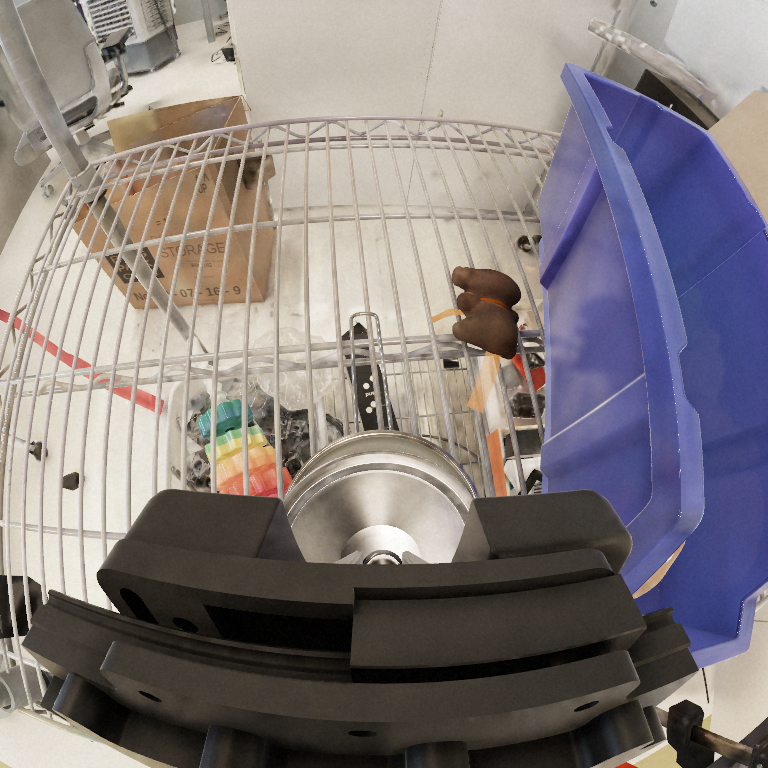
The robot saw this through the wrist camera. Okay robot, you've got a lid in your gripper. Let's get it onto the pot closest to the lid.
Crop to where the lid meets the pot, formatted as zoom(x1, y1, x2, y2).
zoom(120, 308, 580, 768)
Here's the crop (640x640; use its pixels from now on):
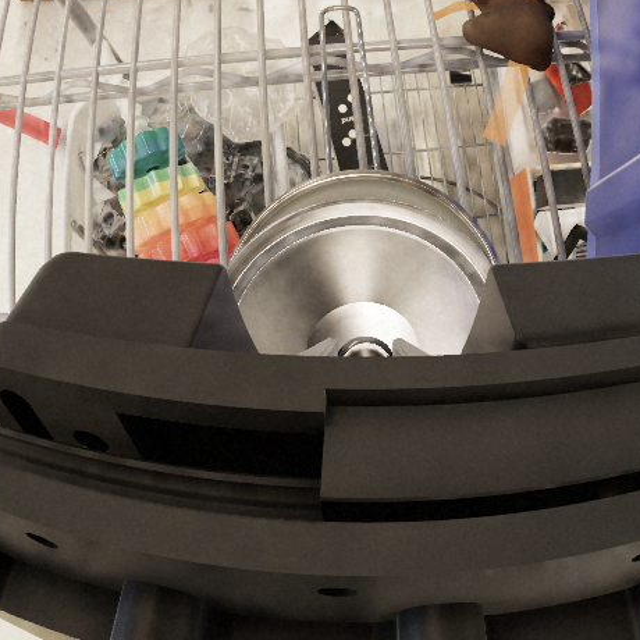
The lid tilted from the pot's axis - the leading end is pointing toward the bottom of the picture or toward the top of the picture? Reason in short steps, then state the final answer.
Leading end at (360, 352)
10 mm back along its center line: (364, 362)
If it were straight, that would be at (362, 355)
The difference has a component of 7.3 px toward the bottom of the picture
At about 3.24 px/mm, that's 7.3 / 3.24 = 2.3 mm
Its rear end leans asin(2.3 / 10) = 13° that way, so its leading end points toward the top of the picture
Answer: up
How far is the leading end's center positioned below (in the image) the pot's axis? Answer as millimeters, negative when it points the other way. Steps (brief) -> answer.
Leading end at (360, 352), pot at (367, 310)
Gap along the axis ≈ 9.9 mm
Pushed straight on, it lands at (358, 349)
Its miss has a component of 38.7 px toward the bottom of the picture
Scale that way ≈ 2.91 px/mm
Offset = 38.7 / 2.91 = 13.3 mm
Answer: 13.3
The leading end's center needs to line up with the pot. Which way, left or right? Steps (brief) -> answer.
Leading end at (360, 352), pot at (367, 310)
Gap along the axis ≈ 9.9 mm
Pushed straight on, it lands at (358, 349)
Its miss has a component of 8.4 px left
Scale that way ≈ 3.0 px/mm
Offset = 8.4 / 3.0 = 2.8 mm
Answer: right
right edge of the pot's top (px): (510, 305)
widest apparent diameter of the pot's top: 290 px
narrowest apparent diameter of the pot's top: 281 px
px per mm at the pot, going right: 3.0
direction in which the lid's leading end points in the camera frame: [-0.12, 0.13, 0.98]
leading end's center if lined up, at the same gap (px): (369, 311)
